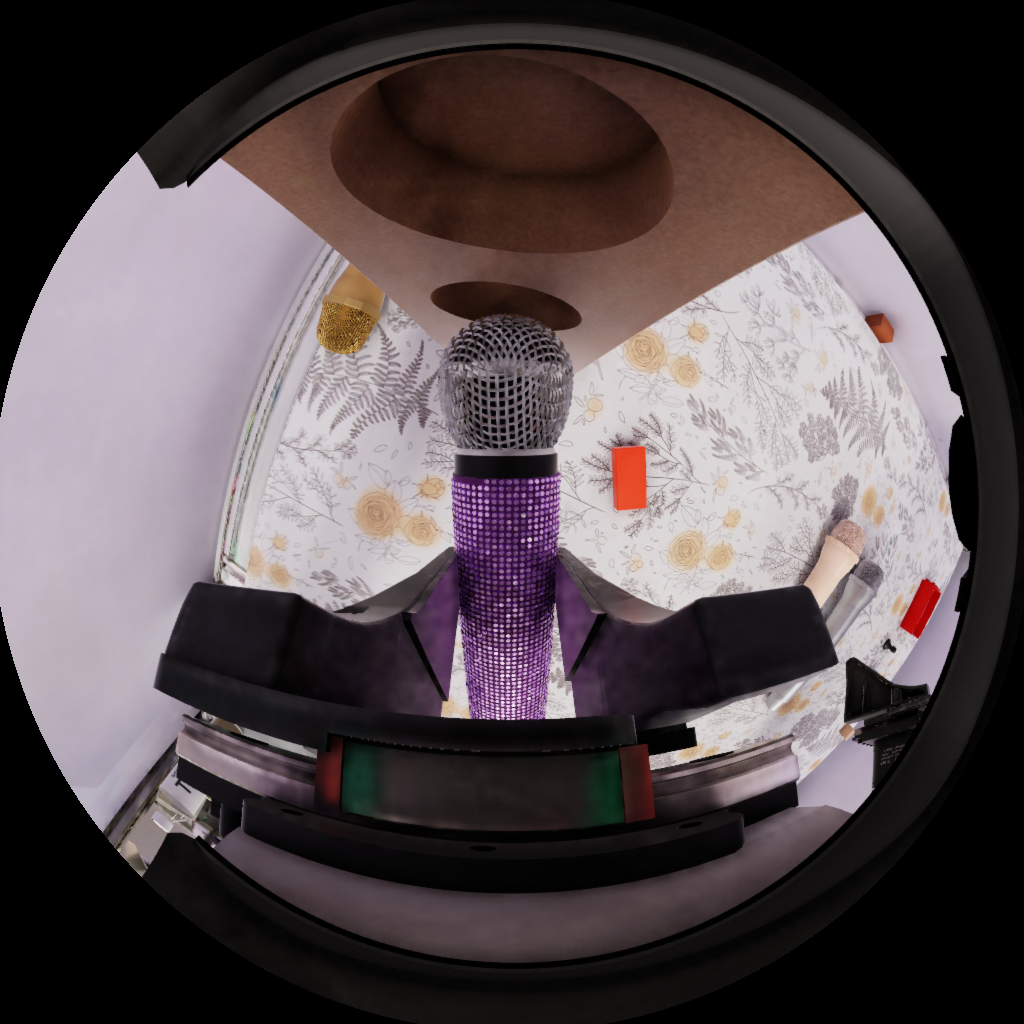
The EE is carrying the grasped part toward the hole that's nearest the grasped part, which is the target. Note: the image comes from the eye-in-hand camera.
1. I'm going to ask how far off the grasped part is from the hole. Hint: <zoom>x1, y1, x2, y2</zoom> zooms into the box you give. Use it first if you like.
<zoom>290, 210, 890, 810</zoom>
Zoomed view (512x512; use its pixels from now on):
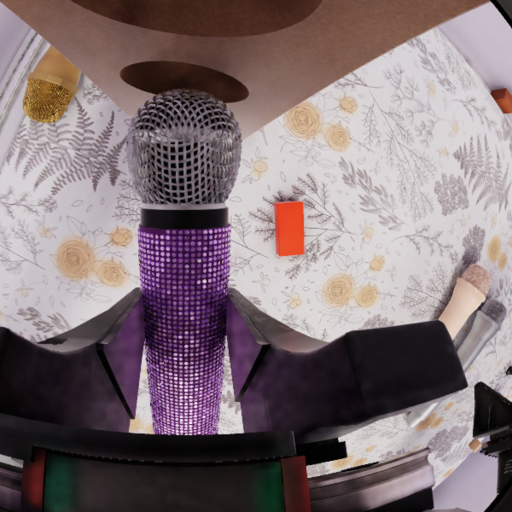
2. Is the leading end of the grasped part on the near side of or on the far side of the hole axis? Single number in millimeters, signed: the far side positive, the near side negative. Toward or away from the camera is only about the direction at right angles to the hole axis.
7.8
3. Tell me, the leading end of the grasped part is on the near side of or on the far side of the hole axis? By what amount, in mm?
far side, 7.8 mm
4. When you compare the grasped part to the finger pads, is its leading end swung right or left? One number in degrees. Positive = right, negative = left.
1
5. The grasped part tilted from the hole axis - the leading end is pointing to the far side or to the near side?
far side
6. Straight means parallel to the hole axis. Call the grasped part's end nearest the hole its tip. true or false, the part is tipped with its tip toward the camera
false
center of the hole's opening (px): [184, 85]
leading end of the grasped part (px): [184, 91]
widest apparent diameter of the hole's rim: 130 px
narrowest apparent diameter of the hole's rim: 37 px
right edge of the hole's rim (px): [247, 97]
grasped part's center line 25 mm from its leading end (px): [184, 144]
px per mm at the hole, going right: 2.4
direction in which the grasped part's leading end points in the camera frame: [0.00, -0.97, -0.23]
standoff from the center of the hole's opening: 0.7 mm
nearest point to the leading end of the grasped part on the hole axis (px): [183, 86]
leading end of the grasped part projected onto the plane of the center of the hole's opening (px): [184, 90]
